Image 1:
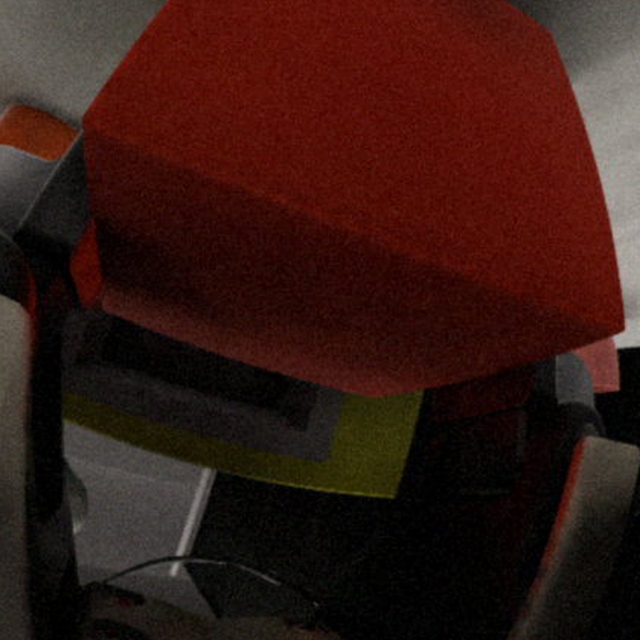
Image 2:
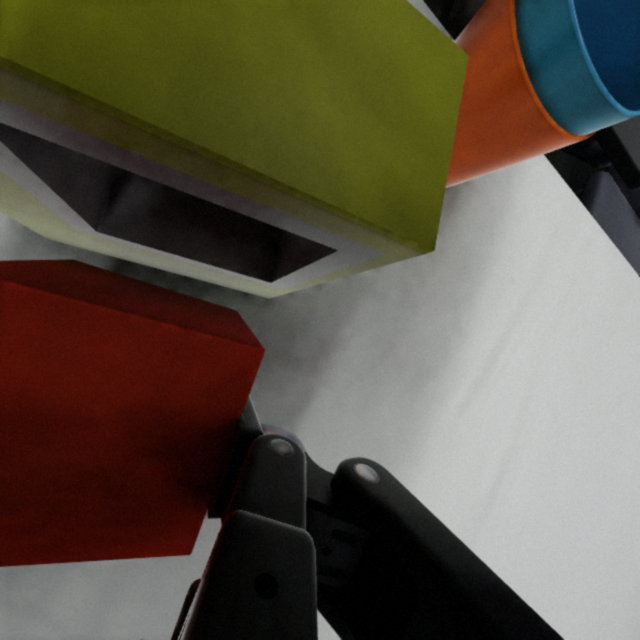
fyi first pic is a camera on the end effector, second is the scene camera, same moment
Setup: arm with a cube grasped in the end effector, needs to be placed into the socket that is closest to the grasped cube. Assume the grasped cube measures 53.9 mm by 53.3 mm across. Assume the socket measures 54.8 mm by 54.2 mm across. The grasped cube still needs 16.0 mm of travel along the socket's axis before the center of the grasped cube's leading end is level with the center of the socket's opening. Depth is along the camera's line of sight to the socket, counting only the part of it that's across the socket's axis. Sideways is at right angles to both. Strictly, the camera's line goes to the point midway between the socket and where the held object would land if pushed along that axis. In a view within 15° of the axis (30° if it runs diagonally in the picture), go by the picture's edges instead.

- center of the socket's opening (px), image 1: x=224, y=291
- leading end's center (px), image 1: x=280, y=238
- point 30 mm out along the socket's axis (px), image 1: x=242, y=272
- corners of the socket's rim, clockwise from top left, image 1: x=152, y=153, x=357, y=220, x=306, y=431, x=74, y=363
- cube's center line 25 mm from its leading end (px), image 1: x=332, y=176
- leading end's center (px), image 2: x=153, y=297
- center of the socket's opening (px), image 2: x=194, y=239
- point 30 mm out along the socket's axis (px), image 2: x=163, y=356
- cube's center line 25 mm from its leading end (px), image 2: x=125, y=380
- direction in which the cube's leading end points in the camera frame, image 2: [0.35, -0.94, -0.06]
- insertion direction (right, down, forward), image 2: [0.21, -0.97, 0.10]
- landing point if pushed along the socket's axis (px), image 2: x=168, y=242
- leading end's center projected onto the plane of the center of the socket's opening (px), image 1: x=265, y=253
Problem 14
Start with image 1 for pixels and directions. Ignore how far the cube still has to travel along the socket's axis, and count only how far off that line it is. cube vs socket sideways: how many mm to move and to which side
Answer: 9.6 mm, left
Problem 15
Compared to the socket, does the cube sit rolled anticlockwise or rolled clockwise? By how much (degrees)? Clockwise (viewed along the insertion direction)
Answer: 2 degrees clockwise
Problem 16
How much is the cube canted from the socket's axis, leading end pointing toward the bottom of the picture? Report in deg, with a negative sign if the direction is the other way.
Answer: 10
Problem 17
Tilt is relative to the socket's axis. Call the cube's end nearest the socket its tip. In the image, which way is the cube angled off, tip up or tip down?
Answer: Tip down
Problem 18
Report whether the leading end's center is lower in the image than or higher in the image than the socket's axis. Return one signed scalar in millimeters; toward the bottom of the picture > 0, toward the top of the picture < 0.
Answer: -9.5
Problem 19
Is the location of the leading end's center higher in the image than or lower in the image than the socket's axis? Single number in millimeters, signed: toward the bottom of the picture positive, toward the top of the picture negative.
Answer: -9.5
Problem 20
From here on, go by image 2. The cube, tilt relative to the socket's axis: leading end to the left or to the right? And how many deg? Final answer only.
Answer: 3 degrees right
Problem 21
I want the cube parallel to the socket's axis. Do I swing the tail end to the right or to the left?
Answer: right
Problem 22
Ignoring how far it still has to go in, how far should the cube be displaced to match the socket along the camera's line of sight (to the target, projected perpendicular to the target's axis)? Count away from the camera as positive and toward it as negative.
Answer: -12.3 mm
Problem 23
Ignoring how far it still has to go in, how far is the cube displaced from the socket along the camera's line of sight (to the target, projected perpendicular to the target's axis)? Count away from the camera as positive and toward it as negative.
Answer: +12.3 mm
